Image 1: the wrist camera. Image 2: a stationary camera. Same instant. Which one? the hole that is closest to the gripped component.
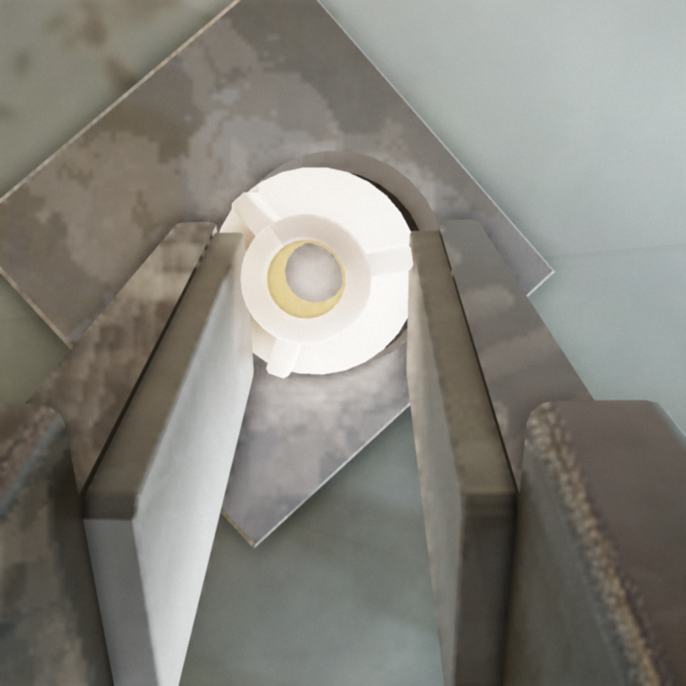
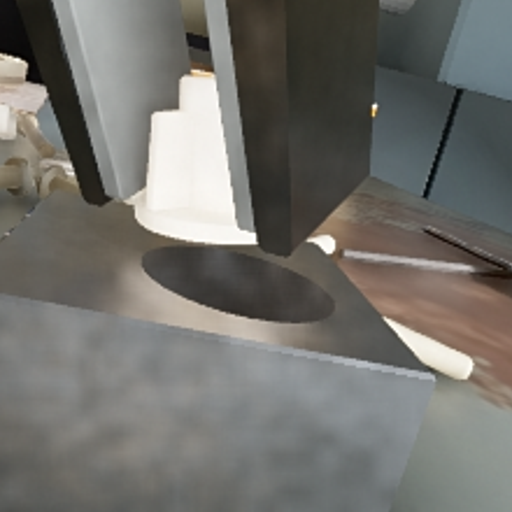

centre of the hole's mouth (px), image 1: (337, 258)
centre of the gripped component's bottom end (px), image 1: (316, 271)
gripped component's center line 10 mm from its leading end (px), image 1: (310, 275)
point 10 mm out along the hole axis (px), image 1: (345, 248)
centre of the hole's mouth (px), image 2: (238, 279)
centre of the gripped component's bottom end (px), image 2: (222, 218)
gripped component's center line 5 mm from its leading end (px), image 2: (224, 182)
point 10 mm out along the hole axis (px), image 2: (255, 211)
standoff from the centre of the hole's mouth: 8.0 mm
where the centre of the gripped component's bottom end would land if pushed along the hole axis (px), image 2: (209, 272)
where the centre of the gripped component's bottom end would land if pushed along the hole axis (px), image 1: (312, 278)

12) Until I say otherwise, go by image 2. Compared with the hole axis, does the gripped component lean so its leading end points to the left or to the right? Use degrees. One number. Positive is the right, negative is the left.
10

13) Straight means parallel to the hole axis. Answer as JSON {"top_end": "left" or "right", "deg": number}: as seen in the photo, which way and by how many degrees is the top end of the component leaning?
{"top_end": "left", "deg": 10}

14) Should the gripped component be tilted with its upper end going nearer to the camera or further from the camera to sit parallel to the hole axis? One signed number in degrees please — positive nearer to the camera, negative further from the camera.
-3

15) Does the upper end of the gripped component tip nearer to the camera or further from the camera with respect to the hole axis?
nearer

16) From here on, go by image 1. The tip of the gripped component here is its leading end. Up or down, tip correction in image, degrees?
Down 8°

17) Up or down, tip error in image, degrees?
Up 8°

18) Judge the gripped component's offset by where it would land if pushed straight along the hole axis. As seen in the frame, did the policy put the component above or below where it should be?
Below
